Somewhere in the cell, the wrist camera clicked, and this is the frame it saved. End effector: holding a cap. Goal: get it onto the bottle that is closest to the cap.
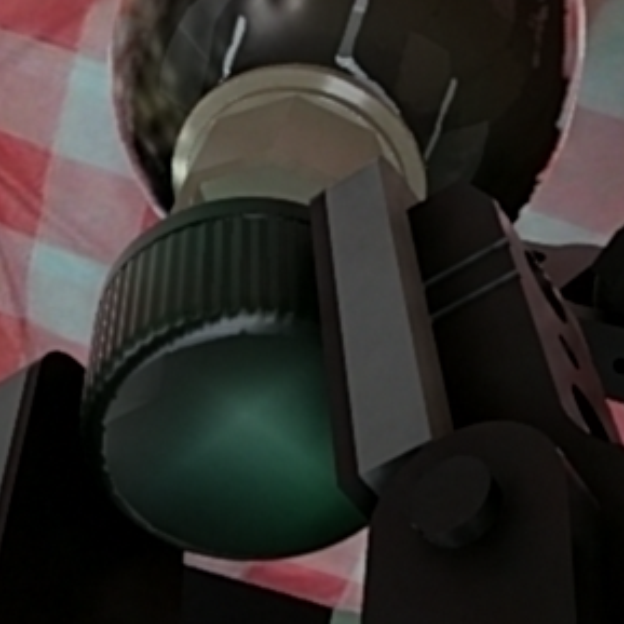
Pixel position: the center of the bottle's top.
(271, 256)
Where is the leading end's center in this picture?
(251, 327)
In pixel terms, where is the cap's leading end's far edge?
(210, 439)
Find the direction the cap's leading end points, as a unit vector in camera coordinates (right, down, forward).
[0.01, -0.58, 0.82]
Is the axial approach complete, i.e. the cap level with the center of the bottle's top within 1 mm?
No
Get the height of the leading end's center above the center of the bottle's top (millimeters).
11.6 mm
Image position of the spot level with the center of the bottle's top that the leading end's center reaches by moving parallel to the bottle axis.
(274, 266)
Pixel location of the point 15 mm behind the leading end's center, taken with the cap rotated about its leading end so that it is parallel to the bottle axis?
(216, 423)
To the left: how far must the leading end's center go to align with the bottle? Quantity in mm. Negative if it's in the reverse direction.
0.6
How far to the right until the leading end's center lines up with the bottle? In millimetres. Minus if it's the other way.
-0.6
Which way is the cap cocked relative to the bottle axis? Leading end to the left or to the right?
Left
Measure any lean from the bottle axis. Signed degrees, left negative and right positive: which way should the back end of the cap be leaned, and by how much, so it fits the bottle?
-12°
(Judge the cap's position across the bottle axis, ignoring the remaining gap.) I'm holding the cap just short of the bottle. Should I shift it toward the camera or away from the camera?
I should shift it toward the camera.
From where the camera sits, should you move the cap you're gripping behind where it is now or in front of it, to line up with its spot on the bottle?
In front
